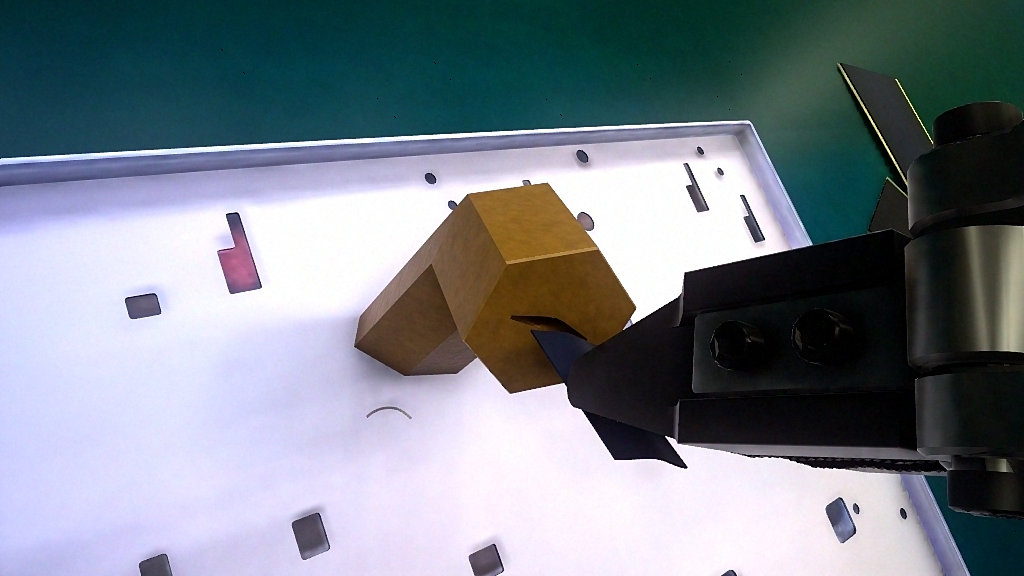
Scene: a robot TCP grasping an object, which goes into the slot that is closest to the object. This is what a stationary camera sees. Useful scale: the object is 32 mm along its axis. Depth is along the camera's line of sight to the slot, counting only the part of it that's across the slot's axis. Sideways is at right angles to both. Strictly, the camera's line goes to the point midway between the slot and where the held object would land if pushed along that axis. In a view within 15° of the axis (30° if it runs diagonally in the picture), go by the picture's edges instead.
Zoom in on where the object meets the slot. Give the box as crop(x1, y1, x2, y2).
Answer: crop(480, 260, 710, 490)
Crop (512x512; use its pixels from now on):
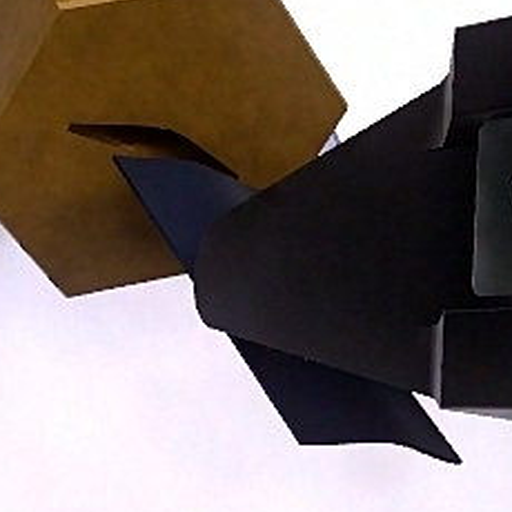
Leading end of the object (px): [191, 168]
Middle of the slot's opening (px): [161, 143]
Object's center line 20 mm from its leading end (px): [307, 333]
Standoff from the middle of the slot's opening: 3.2 mm
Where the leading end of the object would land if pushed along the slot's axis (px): [178, 146]
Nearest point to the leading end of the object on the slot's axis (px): [174, 166]
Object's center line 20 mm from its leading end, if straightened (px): [285, 327]

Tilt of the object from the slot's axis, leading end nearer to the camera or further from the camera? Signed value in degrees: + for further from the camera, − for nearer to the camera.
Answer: -5

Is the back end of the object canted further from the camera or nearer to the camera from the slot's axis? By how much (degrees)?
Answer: 5 degrees further

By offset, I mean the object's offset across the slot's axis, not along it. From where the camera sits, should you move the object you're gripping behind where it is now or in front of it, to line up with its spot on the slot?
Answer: In front

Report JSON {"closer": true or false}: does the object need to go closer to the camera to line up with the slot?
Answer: {"closer": true}

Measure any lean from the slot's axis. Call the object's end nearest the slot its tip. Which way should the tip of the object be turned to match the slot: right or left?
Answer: Right

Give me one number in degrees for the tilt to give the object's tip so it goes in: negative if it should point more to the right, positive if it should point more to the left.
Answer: -3°
